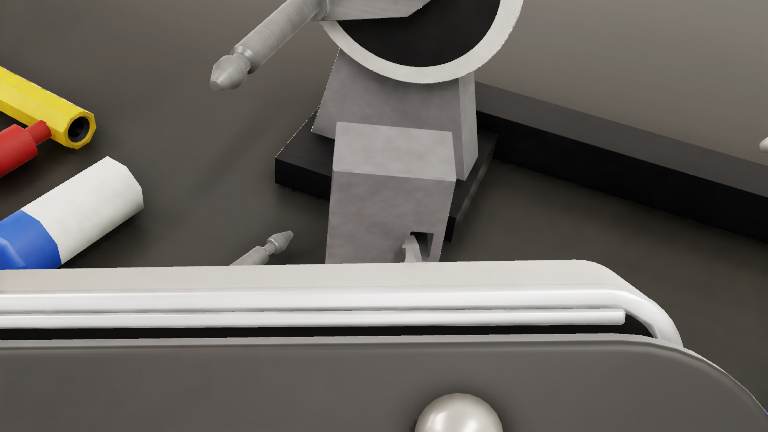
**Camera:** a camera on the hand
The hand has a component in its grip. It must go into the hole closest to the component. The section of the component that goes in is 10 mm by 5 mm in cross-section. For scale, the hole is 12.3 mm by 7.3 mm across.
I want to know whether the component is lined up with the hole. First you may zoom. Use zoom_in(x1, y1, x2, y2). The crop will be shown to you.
zoom_in(370, 210, 470, 310)
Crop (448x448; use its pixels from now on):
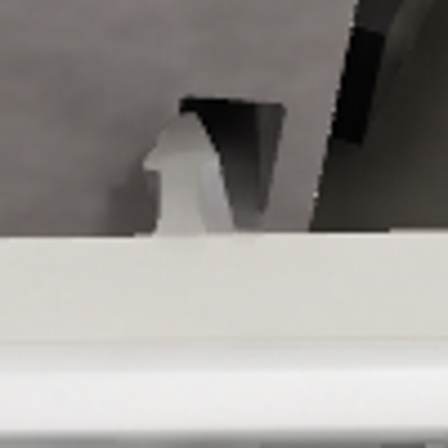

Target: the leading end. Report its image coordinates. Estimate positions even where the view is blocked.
(191, 147)

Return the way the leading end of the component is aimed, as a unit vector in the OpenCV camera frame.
[0.02, -0.65, 0.76]

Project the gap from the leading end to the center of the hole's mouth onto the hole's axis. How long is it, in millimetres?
1 mm

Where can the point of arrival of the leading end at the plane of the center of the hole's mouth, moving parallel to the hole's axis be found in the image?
(191, 141)

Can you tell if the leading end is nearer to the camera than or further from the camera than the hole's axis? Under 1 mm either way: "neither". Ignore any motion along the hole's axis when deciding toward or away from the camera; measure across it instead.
Nearer

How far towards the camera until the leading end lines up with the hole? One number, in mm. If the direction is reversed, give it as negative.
-2

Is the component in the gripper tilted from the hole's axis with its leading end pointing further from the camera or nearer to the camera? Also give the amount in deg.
1° further

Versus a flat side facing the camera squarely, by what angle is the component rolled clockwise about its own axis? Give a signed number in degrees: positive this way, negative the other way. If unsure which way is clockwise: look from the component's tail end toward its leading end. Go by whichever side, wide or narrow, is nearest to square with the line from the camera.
-10

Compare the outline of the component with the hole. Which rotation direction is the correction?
Clockwise

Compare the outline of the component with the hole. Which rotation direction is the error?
Counterclockwise
